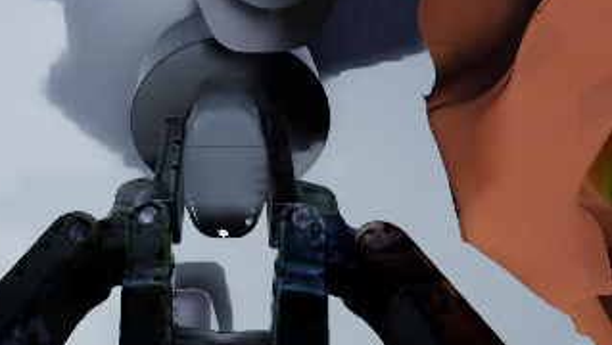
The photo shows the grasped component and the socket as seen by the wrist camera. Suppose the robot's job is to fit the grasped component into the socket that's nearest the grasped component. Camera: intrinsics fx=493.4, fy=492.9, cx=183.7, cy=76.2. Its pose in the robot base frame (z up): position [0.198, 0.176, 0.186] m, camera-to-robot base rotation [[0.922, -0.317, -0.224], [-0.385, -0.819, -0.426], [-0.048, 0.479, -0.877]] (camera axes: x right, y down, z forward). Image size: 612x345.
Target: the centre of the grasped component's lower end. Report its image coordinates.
[224, 151]
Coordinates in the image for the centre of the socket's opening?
[229, 128]
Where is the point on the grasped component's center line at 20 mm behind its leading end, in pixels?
[224, 173]
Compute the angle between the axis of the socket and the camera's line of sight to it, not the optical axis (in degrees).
35°
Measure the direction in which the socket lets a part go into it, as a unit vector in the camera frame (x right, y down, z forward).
[0.05, -0.48, 0.88]
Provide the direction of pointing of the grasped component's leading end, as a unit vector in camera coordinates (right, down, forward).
[0.07, -0.21, 0.98]
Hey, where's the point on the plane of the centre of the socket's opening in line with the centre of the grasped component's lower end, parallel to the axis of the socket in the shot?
[223, 136]
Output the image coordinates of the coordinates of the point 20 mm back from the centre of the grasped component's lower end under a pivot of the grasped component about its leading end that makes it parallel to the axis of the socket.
[225, 188]
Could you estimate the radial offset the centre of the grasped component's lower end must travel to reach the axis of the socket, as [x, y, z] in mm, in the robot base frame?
[3.3, 2.8, 0.0]
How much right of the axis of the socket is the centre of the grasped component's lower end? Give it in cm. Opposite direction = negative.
-0.2
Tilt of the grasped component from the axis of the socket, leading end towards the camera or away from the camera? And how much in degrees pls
away, 17°
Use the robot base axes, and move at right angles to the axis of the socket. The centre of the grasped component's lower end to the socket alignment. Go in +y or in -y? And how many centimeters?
+y, 0.3 cm
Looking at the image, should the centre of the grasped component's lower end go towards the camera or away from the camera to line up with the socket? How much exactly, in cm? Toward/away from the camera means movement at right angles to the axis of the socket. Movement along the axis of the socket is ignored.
towards, 0.4 cm
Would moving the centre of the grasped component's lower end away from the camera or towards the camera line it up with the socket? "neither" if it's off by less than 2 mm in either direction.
towards
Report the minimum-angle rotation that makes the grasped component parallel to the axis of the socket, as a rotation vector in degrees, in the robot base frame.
[16, -5, 0]
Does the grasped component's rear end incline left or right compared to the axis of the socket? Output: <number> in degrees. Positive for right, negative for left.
0
